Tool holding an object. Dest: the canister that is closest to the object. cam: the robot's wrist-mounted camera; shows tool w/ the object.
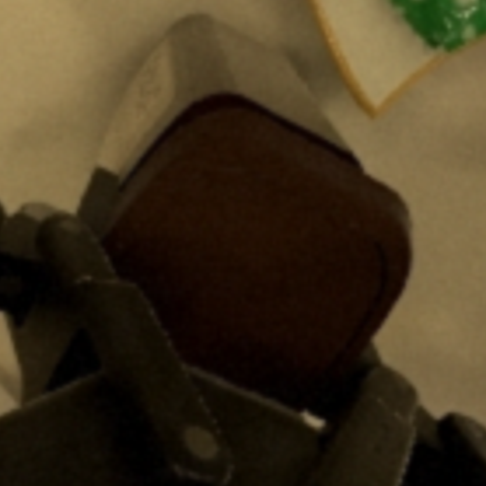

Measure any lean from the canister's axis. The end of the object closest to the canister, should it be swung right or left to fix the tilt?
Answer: It should be swung left.
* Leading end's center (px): (210, 306)
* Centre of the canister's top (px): (205, 266)
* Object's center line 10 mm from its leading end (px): (209, 331)
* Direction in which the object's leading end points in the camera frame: [0.12, -0.59, 0.80]
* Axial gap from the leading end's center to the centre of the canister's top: 18.2 mm
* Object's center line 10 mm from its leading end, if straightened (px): (214, 331)
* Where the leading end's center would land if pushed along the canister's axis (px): (205, 267)
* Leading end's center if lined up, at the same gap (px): (210, 304)
